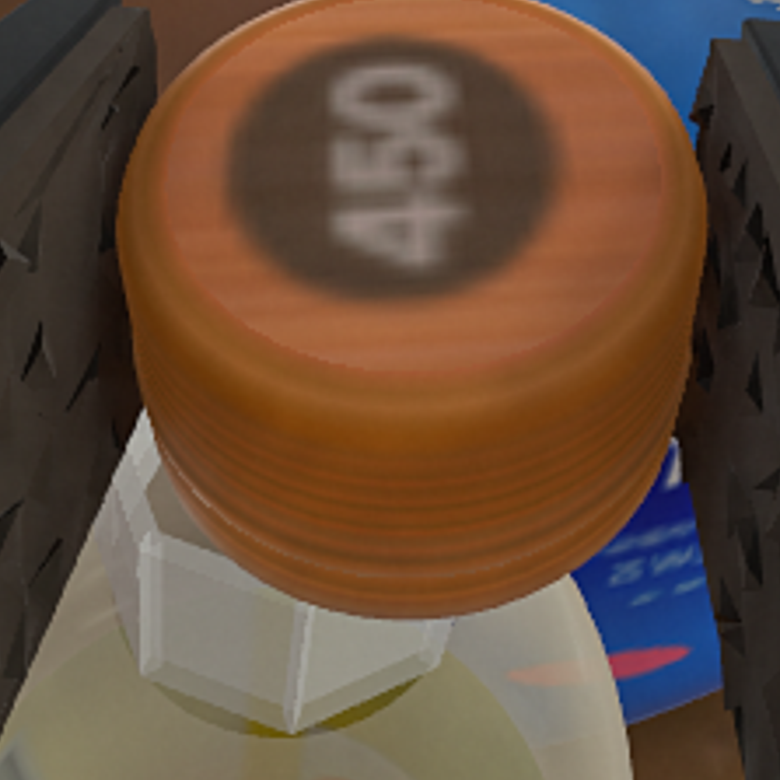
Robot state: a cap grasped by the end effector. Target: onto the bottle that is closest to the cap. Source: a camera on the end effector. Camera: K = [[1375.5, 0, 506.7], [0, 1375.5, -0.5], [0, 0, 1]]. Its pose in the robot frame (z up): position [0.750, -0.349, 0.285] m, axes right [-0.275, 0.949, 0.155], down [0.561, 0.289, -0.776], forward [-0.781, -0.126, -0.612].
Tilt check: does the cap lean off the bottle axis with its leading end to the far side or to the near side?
far side
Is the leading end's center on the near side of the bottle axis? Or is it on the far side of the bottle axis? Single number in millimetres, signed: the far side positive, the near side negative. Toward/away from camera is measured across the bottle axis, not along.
0.6
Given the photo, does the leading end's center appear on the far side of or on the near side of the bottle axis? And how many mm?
0.6 mm to the far side
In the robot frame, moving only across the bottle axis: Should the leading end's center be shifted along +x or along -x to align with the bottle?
+x
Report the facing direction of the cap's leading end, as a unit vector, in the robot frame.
[-0.10, 0.09, -0.99]
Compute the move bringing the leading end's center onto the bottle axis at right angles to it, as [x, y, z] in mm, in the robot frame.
[2.0, -5.9, 0.0]
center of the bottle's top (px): (308, 406)
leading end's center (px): (417, 362)
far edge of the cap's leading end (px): (438, 165)
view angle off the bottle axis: 35°
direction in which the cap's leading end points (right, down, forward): [-0.04, 0.74, 0.67]
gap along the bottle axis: 5.1 mm
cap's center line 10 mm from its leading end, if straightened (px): (437, 254)
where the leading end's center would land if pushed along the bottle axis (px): (408, 411)
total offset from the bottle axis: 6.3 mm
